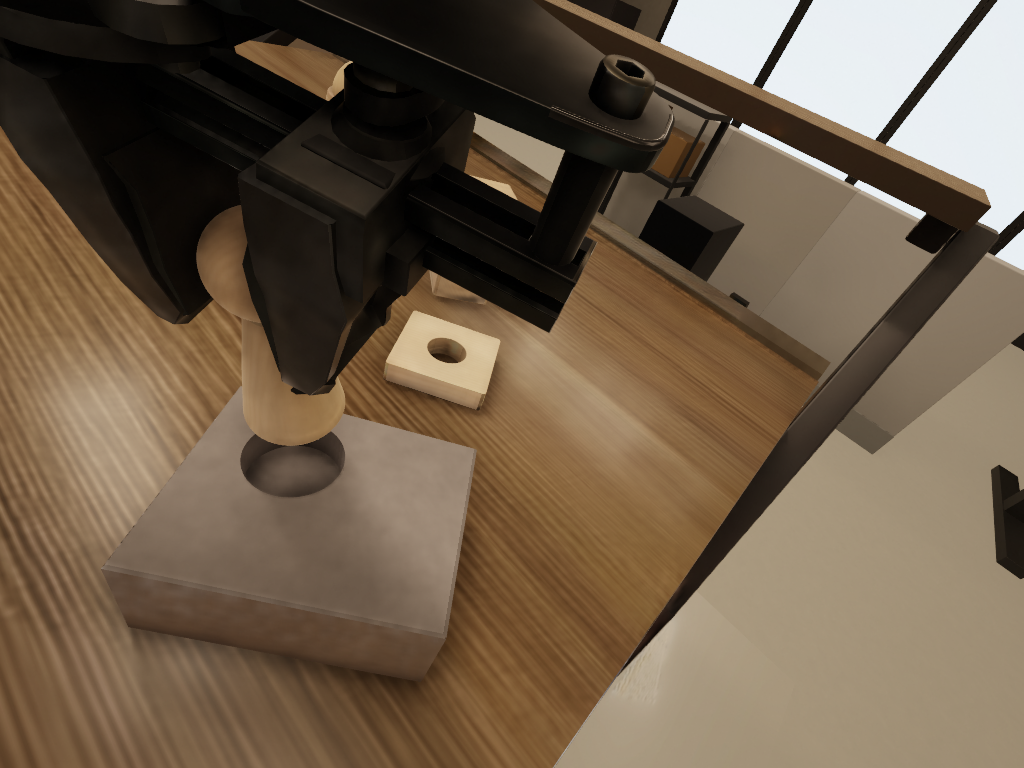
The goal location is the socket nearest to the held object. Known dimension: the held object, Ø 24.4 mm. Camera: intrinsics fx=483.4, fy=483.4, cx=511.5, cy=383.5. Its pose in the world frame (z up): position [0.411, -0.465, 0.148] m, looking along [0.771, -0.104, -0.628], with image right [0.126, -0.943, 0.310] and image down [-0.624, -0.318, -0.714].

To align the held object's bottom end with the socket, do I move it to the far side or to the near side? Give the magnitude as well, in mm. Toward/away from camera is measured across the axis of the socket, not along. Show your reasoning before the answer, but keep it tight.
Bottom at (295, 403), socket at (294, 456)
Gap along the axis ≈ 16.6 mm
Pushed straight in, it lands at (294, 443)
Its miss has a component of 12.8 px to the far side
Scale that way ≈ 2.83 px/mm
Offset = 12.8 / 2.83 = 4.5 mm
=> Near side, 4.5 mm
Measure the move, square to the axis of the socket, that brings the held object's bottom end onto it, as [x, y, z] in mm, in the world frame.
[-4.0, -2.1, 0.0]
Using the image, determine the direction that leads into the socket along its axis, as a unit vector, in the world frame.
[0.00, 0.00, -1.00]
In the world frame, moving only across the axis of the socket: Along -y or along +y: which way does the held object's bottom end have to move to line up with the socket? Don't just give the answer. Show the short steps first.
Move right ≈ 0.3 mm, along [0.40, -0.92, 0.00]
Move to the far side ≈ -4.5 mm, along [0.92, 0.40, 0.00]
y: 0.3 × -0.92 + -4.5 × 0.4 = -2.1 mm
=> -y
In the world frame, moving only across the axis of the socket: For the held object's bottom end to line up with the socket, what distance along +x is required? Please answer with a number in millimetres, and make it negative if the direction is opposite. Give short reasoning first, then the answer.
Move right ≈ 0.3 mm, along [0.40, -0.92, 0.00]
Move to the far side ≈ -4.5 mm, along [0.92, 0.40, 0.00]
x: 0.3 × 0.4 + -4.5 × 0.92 = -4.0 mm
=> -4.0
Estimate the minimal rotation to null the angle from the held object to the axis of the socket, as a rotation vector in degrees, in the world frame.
[0, 16, 0]
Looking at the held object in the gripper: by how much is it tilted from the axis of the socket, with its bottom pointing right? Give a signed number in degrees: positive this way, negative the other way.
7
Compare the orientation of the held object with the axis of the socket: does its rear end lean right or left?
Left
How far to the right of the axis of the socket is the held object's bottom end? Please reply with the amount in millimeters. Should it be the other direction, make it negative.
-0.3
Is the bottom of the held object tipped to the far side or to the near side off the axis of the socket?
Far side
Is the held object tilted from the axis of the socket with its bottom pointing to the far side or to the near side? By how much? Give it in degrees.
Far side, 14°
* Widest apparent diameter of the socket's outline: 105 px
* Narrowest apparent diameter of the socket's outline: 76 px
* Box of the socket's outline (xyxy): [240, 421, 345, 497]
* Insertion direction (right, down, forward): [-0.31, 0.71, 0.63]
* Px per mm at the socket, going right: 4.0
